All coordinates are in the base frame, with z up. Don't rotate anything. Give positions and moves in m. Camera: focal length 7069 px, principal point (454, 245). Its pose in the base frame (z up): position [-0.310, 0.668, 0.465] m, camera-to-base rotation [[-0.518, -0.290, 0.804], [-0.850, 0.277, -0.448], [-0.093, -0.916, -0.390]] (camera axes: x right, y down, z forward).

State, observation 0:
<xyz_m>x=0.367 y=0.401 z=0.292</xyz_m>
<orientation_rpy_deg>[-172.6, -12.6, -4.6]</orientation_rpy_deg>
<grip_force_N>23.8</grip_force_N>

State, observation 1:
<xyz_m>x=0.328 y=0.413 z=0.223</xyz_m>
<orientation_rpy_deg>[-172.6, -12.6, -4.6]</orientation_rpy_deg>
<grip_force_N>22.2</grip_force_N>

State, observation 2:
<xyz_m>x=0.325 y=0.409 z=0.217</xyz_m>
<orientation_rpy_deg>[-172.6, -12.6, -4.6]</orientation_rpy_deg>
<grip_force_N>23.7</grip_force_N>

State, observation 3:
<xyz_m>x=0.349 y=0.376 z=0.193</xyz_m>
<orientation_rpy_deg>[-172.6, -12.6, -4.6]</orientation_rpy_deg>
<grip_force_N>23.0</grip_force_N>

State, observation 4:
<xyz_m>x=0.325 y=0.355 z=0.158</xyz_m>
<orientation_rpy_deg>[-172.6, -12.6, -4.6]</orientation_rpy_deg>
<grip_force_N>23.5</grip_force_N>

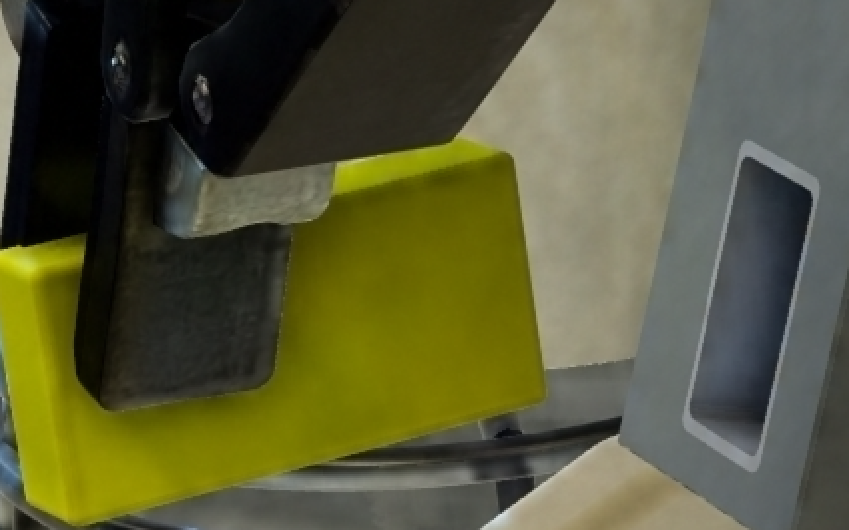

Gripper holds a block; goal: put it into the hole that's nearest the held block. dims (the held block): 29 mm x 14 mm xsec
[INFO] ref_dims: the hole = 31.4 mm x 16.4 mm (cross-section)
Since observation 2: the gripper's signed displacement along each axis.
x=0.000 y=-0.054 z=-0.059
